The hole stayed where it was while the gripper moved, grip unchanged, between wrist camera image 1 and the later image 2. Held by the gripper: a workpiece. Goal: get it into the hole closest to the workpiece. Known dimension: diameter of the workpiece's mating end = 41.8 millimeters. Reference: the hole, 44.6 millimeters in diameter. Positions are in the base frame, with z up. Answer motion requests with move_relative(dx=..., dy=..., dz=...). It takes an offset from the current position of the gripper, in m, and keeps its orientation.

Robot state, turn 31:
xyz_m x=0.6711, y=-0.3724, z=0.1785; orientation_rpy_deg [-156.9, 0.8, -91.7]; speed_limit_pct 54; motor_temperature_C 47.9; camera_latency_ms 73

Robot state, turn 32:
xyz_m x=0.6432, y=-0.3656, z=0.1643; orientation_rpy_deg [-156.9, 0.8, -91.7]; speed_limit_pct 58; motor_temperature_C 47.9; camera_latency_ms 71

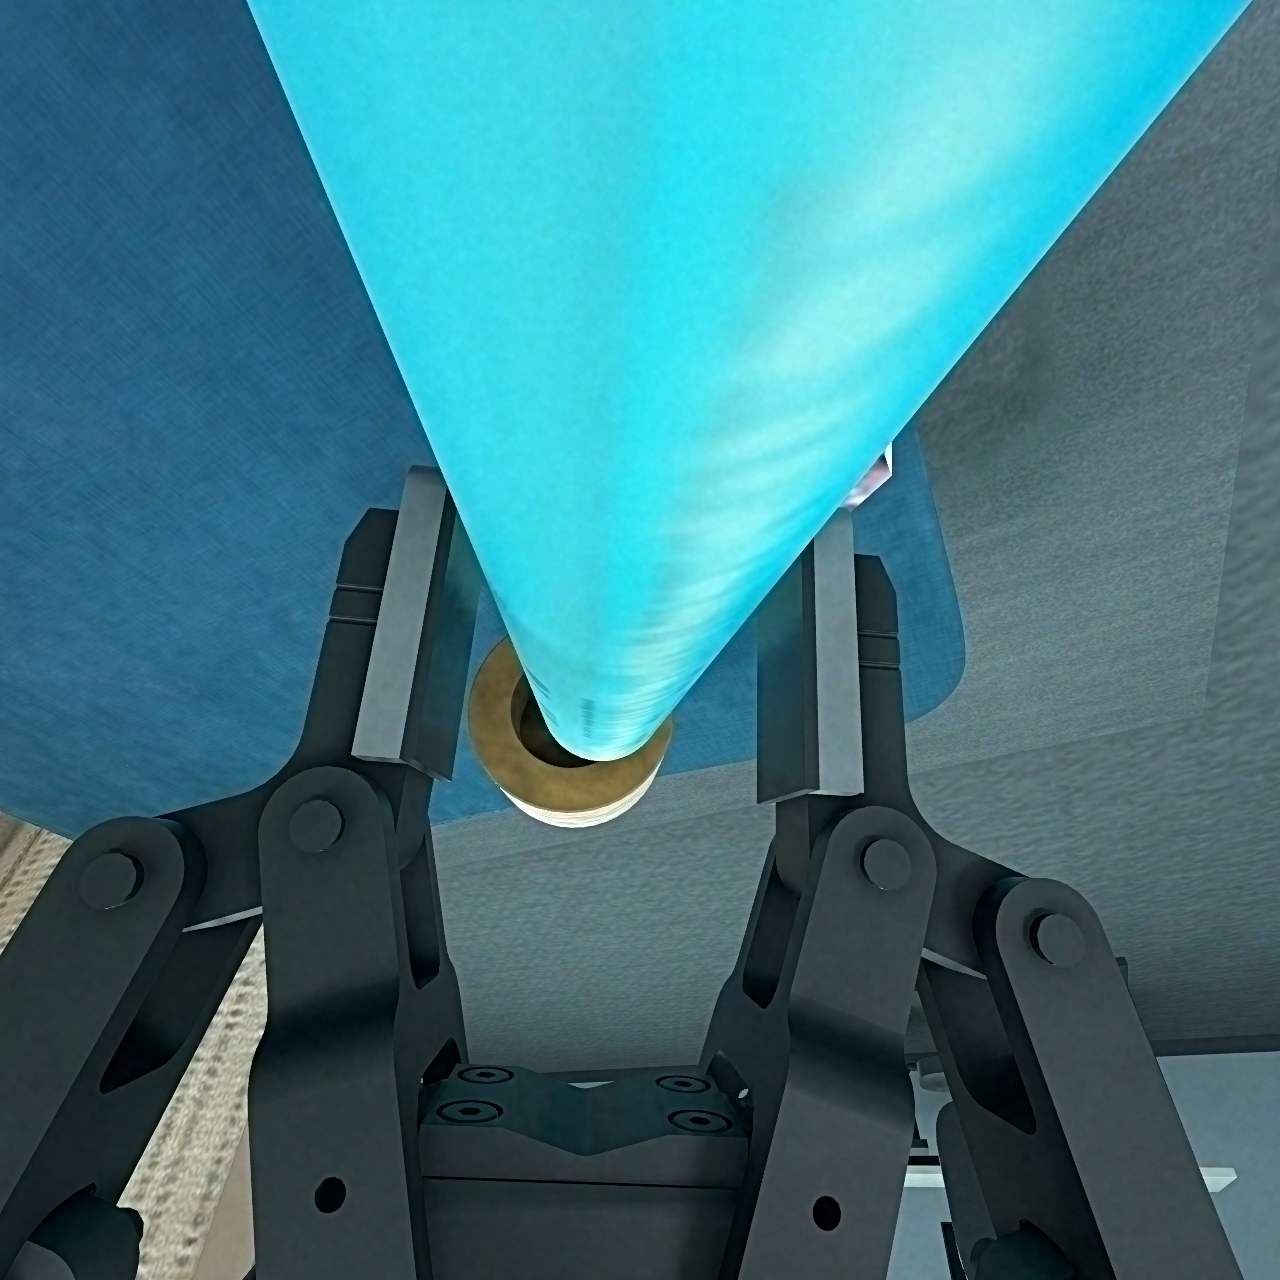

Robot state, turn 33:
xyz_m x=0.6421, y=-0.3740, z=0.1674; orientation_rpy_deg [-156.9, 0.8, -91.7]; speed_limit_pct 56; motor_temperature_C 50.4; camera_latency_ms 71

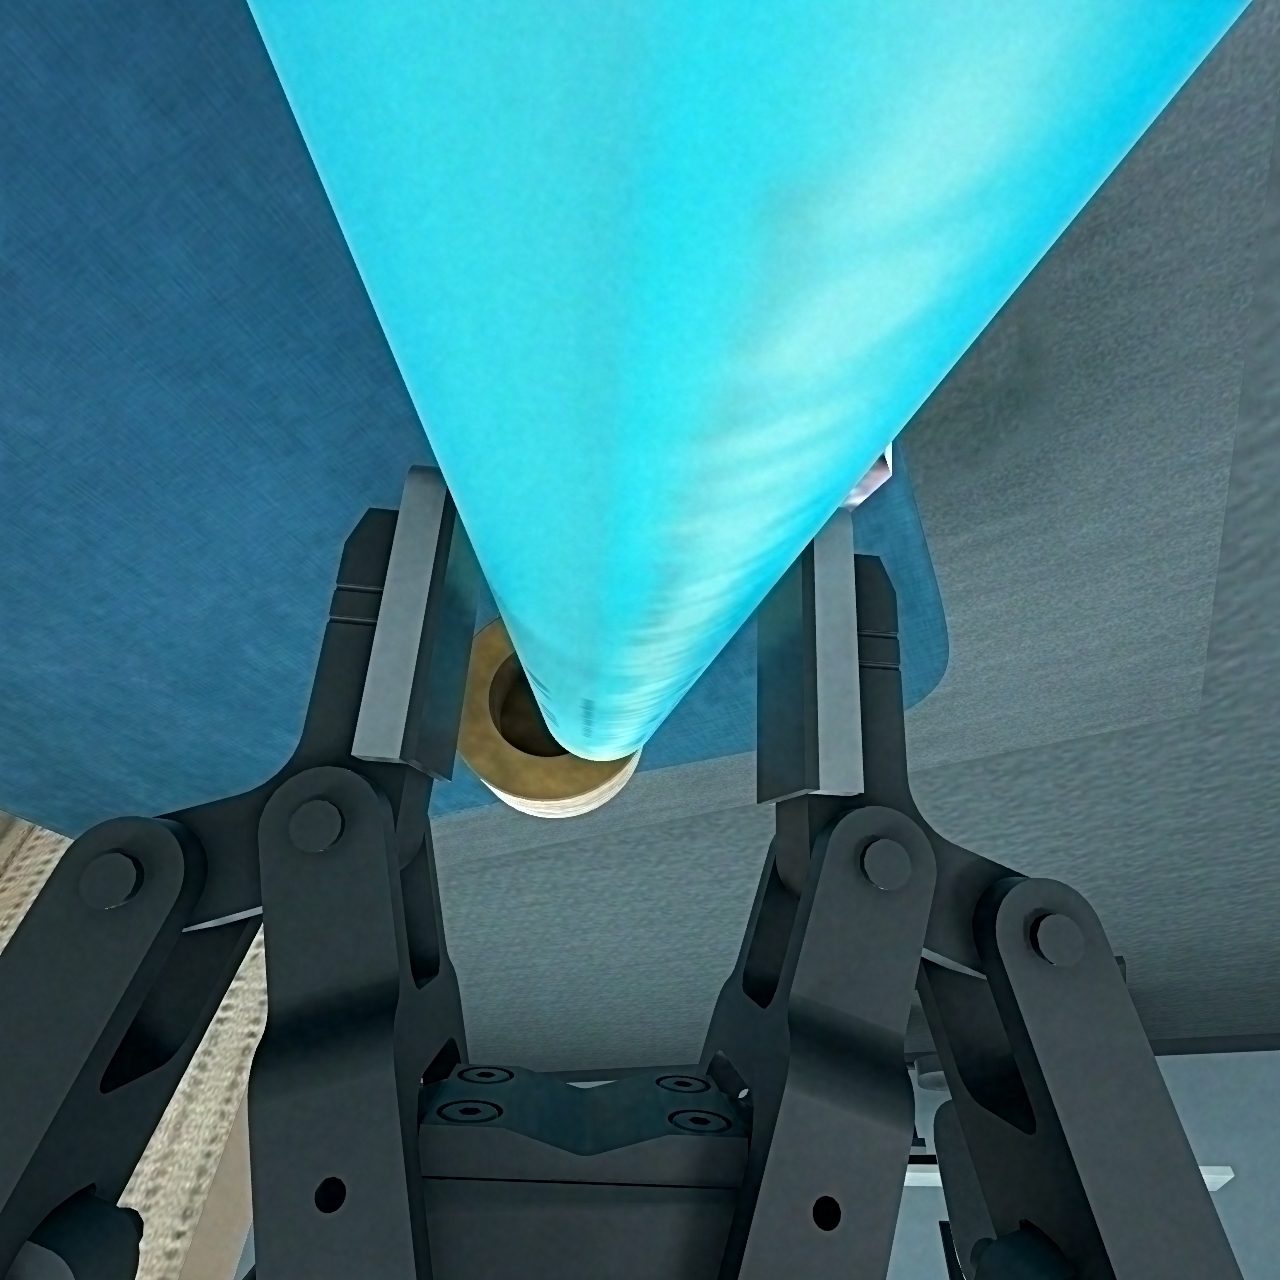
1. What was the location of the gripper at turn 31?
x=0.6711, y=-0.3724, z=0.1785
